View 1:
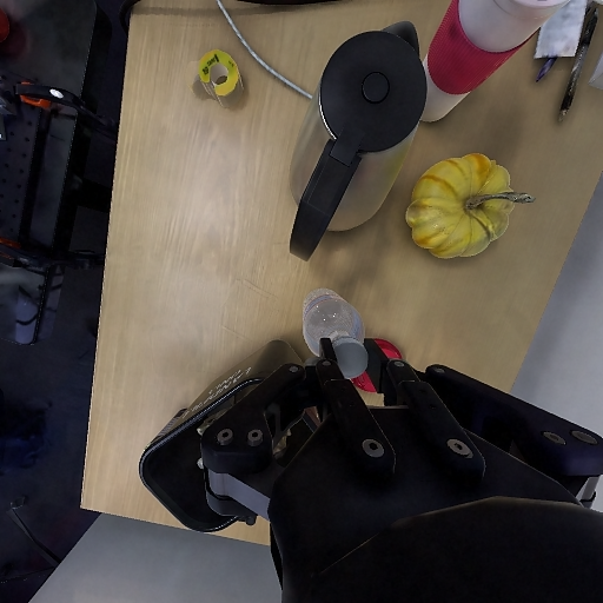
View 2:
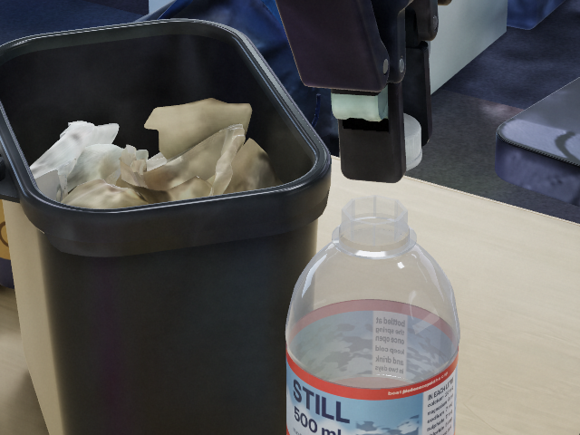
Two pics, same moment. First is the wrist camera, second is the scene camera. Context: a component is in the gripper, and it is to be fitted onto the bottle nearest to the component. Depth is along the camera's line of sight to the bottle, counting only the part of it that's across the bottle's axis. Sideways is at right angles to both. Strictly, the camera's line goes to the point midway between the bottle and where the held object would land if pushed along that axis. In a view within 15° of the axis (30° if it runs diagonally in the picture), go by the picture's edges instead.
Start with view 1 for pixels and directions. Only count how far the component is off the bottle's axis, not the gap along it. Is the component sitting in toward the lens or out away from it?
in

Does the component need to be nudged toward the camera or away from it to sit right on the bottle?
Away from it

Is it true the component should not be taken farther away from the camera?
No
